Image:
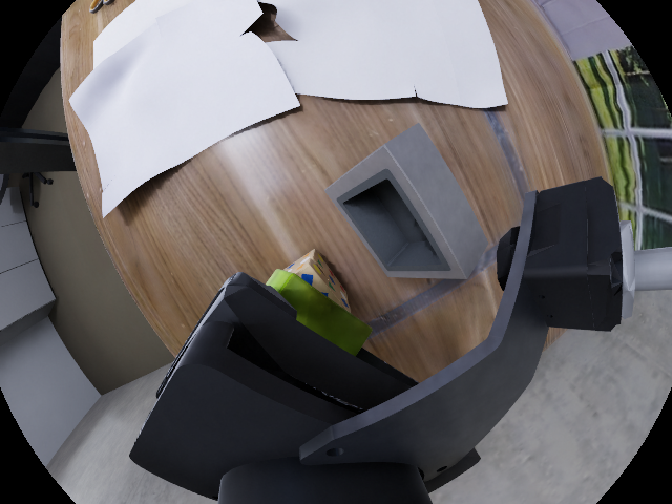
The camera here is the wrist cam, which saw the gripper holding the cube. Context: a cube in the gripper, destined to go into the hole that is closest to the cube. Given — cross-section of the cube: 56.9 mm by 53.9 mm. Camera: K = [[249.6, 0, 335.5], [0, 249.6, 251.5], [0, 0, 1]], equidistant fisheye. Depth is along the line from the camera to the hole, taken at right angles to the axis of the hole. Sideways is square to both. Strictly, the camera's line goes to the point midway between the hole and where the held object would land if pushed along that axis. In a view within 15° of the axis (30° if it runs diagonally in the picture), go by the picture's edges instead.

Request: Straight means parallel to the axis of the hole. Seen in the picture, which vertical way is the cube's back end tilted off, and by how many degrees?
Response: Down, 12°
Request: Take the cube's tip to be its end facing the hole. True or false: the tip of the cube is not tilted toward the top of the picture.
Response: False
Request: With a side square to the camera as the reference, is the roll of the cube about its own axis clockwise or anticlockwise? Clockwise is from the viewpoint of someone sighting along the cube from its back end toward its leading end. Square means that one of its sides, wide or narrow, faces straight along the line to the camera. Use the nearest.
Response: clockwise
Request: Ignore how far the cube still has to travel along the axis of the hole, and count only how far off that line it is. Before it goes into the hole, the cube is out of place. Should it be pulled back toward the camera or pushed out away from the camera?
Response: Pulled back
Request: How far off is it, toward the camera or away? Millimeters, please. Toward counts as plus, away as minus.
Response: -14.9 mm
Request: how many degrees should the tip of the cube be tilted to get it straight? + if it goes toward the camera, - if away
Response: -7°
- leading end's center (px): (320, 296)
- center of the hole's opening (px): (388, 230)
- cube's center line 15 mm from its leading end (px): (307, 316)
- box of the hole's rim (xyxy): [342, 178, 442, 266]
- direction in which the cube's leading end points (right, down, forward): [0.55, -0.80, 0.24]
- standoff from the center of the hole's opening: 58.2 mm
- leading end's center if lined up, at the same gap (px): (324, 292)
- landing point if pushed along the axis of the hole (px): (380, 238)
